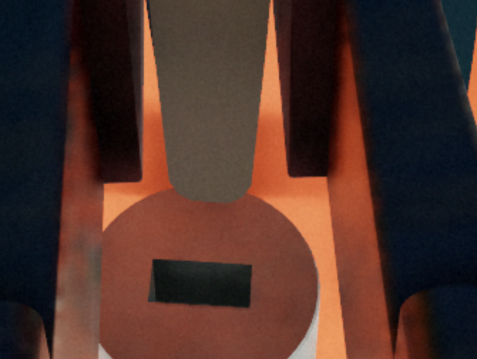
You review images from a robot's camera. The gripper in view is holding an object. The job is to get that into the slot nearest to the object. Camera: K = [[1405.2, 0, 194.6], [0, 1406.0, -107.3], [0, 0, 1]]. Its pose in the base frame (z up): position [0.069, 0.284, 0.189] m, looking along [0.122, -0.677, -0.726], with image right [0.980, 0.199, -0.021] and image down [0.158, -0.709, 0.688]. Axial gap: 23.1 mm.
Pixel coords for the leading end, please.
[211, 190]
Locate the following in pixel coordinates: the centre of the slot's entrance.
[200, 282]
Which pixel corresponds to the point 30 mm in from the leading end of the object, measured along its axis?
[205, 31]
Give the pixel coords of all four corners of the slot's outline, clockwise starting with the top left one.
[152, 258], [252, 264], [249, 307], [147, 301]
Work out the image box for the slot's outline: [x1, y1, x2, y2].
[147, 258, 252, 307]
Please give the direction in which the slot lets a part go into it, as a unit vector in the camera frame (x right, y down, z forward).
[0.02, 0.73, 0.69]
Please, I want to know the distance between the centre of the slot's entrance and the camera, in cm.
19.2 cm
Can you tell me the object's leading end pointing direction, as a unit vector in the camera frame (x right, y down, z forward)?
[0.03, 0.71, 0.71]
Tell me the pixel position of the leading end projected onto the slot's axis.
[197, 180]
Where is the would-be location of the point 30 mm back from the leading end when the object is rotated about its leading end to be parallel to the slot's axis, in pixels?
[207, 24]
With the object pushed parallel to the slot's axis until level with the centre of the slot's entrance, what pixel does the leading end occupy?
[213, 292]
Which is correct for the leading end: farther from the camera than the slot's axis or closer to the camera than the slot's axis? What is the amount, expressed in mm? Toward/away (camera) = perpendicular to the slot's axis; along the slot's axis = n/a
Closer, 1.5 mm
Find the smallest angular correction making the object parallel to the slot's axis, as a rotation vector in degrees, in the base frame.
[-2, 0, 0]
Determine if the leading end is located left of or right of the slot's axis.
Right
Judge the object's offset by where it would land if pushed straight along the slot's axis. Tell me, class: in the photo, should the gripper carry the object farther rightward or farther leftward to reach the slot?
It should carry it farther leftward.
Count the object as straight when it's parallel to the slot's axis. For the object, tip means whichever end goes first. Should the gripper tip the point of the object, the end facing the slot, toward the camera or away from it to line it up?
Toward the camera
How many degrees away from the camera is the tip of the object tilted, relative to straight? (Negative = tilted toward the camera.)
2°
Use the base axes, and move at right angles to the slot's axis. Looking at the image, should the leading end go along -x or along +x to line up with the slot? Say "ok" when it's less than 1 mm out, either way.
-x
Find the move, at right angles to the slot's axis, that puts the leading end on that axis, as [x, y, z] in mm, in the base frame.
[-1.7, -0.4, -1.5]
